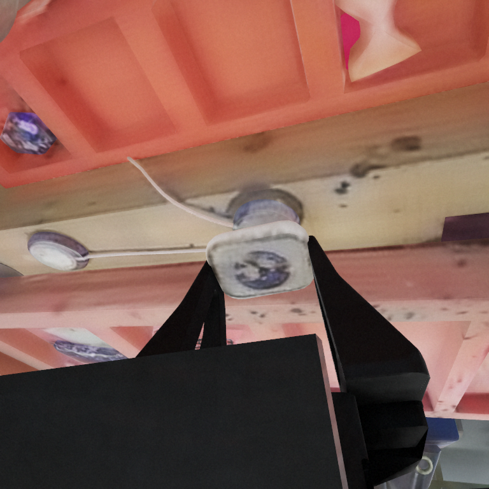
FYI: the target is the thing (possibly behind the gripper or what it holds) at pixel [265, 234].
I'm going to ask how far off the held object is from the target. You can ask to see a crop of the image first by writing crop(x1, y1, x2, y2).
crop(190, 160, 360, 330)
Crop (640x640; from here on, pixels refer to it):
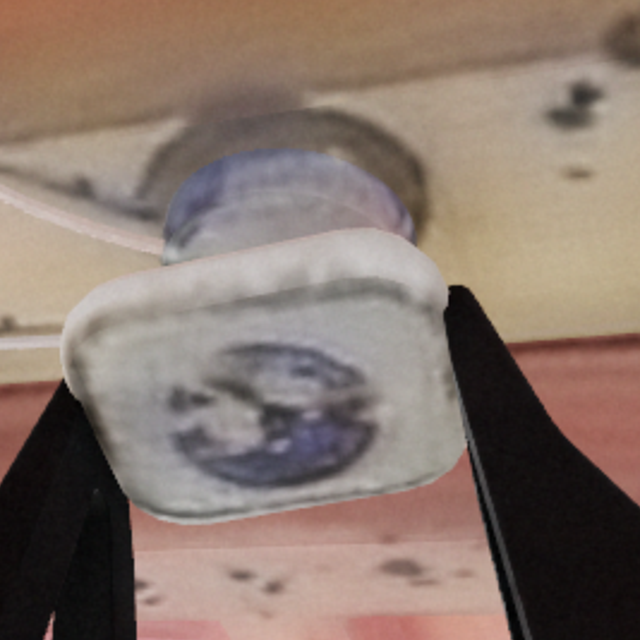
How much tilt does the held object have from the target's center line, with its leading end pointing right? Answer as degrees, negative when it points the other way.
-5
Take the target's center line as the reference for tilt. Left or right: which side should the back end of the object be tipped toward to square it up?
Left
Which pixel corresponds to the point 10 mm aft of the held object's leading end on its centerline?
(271, 413)
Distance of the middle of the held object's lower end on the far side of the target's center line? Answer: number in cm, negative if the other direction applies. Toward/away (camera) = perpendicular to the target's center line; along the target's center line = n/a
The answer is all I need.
-0.90
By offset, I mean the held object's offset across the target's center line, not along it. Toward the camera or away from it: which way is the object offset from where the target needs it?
Toward
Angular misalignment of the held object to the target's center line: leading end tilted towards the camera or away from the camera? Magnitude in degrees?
away, 10°
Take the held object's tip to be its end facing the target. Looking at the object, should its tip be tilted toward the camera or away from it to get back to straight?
toward
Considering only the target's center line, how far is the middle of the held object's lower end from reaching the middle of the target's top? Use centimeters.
1.89 cm
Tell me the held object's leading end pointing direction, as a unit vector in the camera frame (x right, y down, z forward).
[0.02, -0.68, 0.74]
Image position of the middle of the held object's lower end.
(269, 354)
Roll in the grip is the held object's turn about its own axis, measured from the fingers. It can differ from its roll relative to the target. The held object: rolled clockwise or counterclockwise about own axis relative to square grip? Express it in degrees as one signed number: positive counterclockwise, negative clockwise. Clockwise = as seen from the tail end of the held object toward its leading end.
2
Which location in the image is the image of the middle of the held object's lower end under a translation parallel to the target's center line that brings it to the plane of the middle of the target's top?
(281, 238)
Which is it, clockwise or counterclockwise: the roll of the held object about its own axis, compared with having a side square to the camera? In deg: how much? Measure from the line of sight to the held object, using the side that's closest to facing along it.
counterclockwise, 13°
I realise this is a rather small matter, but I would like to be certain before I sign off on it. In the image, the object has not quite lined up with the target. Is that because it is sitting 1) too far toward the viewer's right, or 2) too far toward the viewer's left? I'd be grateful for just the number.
2
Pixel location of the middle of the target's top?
(284, 282)
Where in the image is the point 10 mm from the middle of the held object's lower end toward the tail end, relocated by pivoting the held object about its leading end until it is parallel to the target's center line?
(262, 422)
